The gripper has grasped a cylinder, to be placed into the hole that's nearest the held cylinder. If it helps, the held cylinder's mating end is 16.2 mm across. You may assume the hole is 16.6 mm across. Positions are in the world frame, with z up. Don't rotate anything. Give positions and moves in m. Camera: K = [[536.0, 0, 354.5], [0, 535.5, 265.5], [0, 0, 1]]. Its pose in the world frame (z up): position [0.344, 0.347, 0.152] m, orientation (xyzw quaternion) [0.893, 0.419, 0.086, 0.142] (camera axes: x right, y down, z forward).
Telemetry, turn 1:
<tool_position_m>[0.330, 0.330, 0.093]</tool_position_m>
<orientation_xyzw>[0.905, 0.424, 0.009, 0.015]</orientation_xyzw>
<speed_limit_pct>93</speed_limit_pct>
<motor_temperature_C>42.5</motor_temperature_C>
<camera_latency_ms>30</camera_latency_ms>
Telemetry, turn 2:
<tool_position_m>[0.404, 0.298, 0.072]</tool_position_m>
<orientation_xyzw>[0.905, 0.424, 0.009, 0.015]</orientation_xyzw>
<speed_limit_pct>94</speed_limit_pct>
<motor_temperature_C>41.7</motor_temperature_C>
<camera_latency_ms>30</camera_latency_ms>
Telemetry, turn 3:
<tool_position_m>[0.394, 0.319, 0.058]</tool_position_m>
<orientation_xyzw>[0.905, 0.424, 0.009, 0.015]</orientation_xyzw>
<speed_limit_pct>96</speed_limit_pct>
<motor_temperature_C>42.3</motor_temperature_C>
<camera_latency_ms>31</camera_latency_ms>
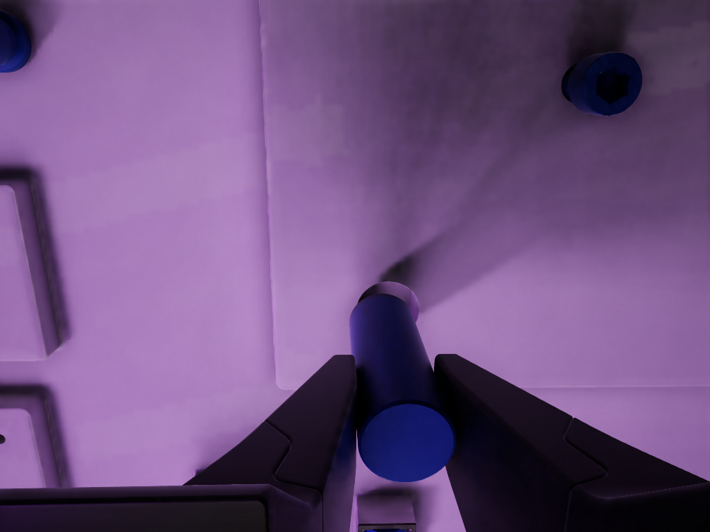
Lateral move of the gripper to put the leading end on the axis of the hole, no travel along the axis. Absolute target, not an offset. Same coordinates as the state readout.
[0.397, 0.320, 0.058]
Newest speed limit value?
96%
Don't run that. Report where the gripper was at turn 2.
[0.404, 0.298, 0.072]
